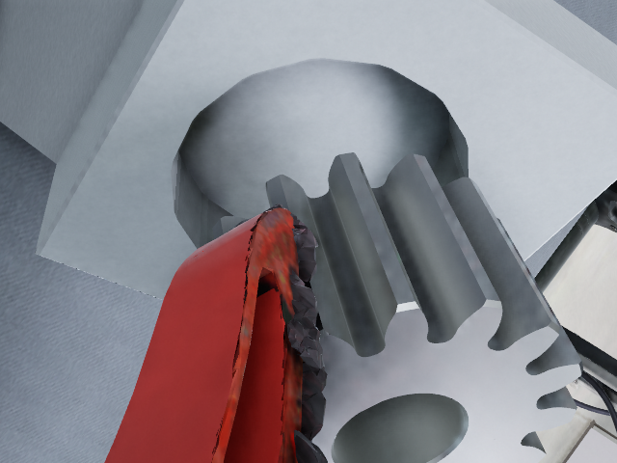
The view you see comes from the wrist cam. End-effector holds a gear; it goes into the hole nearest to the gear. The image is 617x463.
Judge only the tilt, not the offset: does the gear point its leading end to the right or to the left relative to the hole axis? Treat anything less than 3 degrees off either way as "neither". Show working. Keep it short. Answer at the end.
Leading end at (348, 283)
20 mm back along its center line: (388, 402)
If it were straight, that would be at (366, 408)
The difference has a component of 22.7 px to the right
At about 8.71 px/mm, that's 22.7 / 8.71 = 2.6 mm
Its rear end leans asin(2.6 / 20) = 7° that way, so its leading end points to the left
Answer: left
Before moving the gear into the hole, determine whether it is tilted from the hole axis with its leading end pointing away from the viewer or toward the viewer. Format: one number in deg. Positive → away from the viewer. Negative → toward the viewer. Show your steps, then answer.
If it were straight, the gear would be seen about 47° from end-on
It's seen about 46° from end-on
Its rear end leans 47 - 46 = 1° toward the viewer, so its leading end points away from the viewer
Answer: +1
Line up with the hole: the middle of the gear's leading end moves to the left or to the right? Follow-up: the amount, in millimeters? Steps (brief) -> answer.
Leading end at (348, 283), hole at (321, 191)
Gap along the axis ≈ 20.3 mm
Pushed straight in, it lands at (334, 186)
Its miss has a component of 13.2 px to the right
Scale that way ≈ 6.64 px/mm
Offset = 13.2 / 6.64 = 2.0 mm
Answer: 2.0 mm left
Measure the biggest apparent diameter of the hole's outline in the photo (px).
300
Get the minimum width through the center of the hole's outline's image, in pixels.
232
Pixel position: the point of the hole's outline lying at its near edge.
(302, 59)
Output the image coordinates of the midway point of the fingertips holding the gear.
(355, 312)
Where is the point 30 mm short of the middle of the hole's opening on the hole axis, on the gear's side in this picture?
(340, 345)
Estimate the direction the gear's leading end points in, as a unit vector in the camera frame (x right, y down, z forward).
[-0.20, -0.68, 0.71]
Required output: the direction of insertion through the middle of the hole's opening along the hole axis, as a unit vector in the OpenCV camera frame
[-0.07, -0.71, 0.70]
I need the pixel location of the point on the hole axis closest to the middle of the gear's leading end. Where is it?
(333, 289)
